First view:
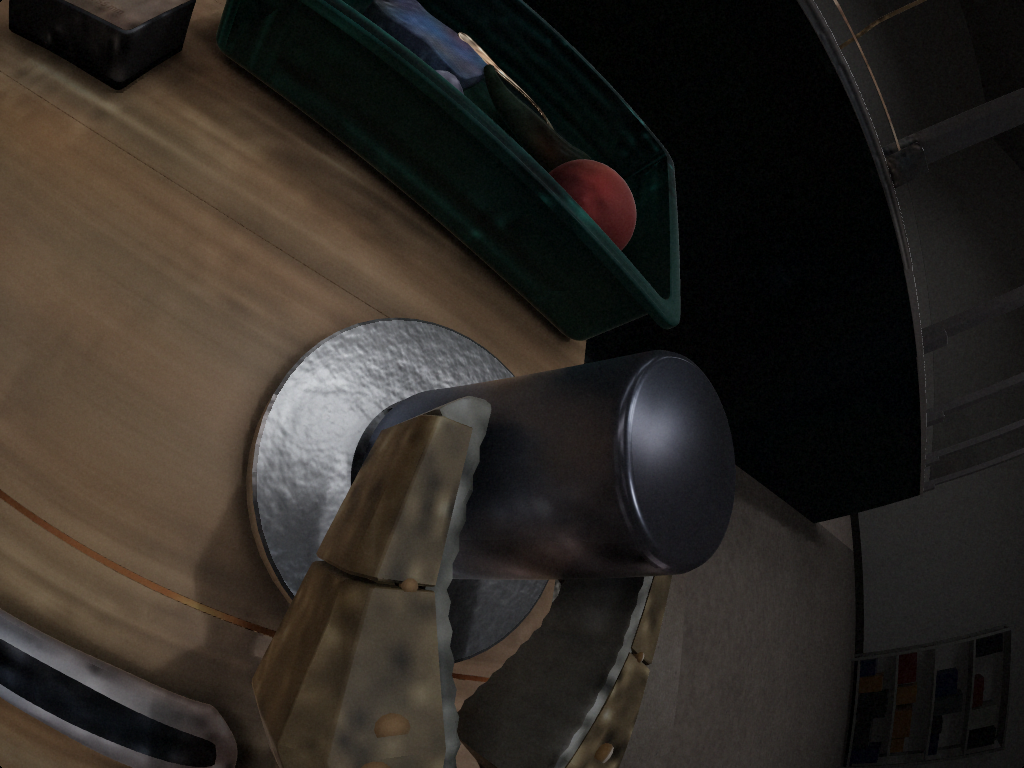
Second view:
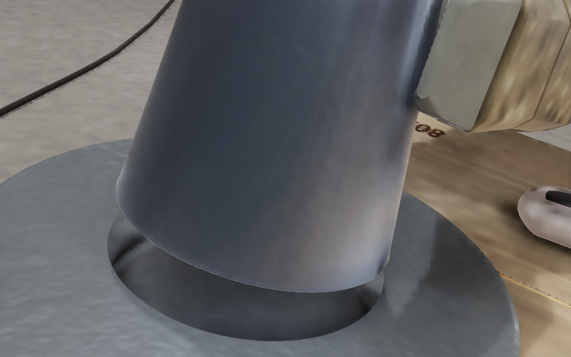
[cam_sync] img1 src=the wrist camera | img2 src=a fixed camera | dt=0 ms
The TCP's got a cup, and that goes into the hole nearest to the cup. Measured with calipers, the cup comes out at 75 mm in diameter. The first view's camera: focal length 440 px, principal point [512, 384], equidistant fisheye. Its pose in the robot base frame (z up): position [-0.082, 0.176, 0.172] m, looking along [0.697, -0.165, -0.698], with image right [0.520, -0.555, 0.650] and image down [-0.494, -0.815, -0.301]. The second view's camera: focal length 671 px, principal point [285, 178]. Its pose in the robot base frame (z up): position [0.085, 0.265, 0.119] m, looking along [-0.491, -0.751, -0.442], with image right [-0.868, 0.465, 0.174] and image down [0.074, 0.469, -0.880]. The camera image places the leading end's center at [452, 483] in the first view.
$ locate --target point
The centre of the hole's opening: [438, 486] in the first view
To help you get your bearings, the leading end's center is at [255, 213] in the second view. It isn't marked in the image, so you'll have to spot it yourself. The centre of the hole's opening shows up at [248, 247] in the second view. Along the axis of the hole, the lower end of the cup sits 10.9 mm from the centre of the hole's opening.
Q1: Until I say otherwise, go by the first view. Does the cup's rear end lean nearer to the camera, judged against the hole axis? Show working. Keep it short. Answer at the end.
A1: If it were straight, the cup would be seen about 34° from end-on
It's seen about 29° from end-on
Its rear end leans 34 - 29 = 5° nearer to the camera, so its leading end points further from the camera
Answer: yes

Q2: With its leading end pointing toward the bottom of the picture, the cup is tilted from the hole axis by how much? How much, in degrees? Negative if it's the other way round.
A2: -4

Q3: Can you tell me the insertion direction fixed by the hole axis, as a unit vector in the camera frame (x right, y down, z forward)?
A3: [-0.65, 0.30, 0.70]

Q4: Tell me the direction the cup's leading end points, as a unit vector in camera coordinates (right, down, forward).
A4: [-0.60, 0.22, 0.77]

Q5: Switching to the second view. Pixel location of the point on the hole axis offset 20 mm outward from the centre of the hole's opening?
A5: [260, 184]

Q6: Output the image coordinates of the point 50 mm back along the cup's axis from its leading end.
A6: [306, 33]

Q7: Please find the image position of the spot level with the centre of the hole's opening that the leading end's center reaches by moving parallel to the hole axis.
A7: [249, 247]

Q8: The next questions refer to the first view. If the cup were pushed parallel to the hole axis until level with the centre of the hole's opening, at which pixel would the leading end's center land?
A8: [438, 486]
